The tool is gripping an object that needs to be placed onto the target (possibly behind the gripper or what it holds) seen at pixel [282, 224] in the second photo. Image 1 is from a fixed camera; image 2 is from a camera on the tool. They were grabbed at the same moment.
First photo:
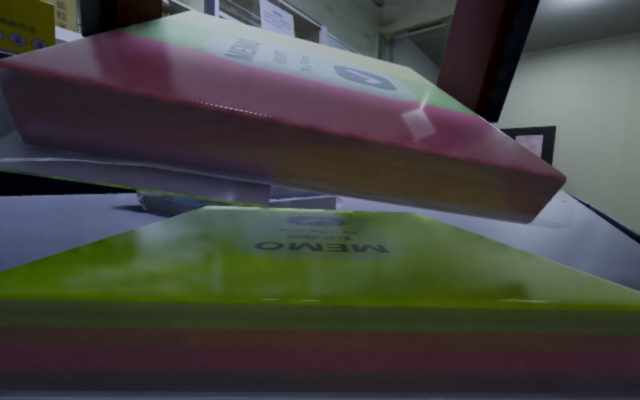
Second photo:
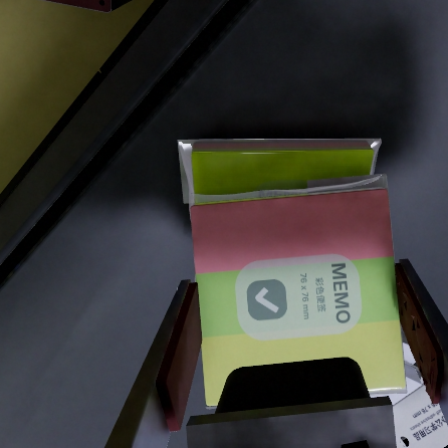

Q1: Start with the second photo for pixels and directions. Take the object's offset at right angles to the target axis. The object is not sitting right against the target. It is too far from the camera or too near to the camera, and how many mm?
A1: Too far from the camera, by 11.0 mm.
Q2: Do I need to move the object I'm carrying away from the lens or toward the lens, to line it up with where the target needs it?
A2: I need to move it toward the lens.
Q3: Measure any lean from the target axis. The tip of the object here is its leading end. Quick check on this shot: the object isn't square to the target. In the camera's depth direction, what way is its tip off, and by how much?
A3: Away from the camera, 32°
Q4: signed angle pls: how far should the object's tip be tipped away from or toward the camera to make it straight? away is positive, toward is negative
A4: -32°
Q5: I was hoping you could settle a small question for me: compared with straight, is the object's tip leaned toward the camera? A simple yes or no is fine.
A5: No
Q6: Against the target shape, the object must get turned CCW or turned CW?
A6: CW
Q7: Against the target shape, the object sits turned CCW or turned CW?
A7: CCW
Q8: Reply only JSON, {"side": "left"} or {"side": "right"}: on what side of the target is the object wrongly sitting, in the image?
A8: {"side": "right"}
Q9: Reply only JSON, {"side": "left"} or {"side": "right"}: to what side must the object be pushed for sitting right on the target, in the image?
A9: {"side": "left"}
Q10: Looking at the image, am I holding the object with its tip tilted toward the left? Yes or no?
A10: No
